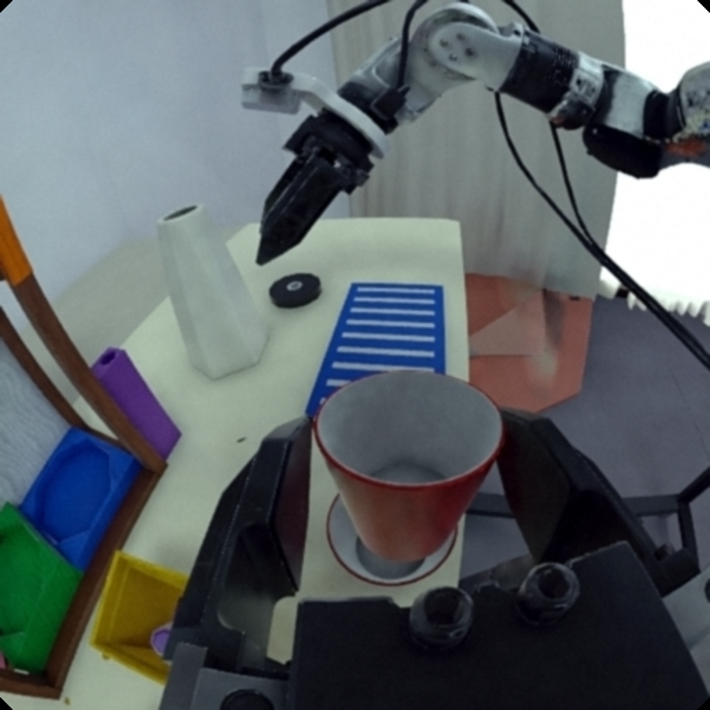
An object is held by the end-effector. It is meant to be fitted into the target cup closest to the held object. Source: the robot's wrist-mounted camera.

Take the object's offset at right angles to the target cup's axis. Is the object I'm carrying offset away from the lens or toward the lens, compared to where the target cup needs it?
It's offset toward the lens.
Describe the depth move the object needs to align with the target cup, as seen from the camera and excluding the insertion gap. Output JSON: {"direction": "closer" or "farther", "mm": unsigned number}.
{"direction": "farther", "mm": 4}
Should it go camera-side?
No.
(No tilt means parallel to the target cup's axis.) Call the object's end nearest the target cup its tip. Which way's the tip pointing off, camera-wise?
Toward the camera.
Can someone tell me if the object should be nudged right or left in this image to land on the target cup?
It should be nudged left.
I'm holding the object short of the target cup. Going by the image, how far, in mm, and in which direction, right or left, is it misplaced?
5 mm, right
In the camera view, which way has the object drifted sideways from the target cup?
To the right
